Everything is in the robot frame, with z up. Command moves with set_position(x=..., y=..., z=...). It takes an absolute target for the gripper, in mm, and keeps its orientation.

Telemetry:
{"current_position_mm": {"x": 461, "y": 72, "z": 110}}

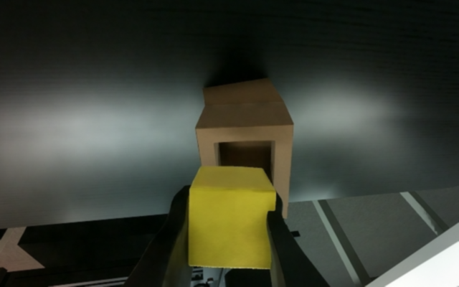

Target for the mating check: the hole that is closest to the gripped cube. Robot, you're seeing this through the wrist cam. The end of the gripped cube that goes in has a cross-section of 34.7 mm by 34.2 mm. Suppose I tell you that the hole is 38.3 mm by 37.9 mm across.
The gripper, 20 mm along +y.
set_position(x=461, y=92, z=110)
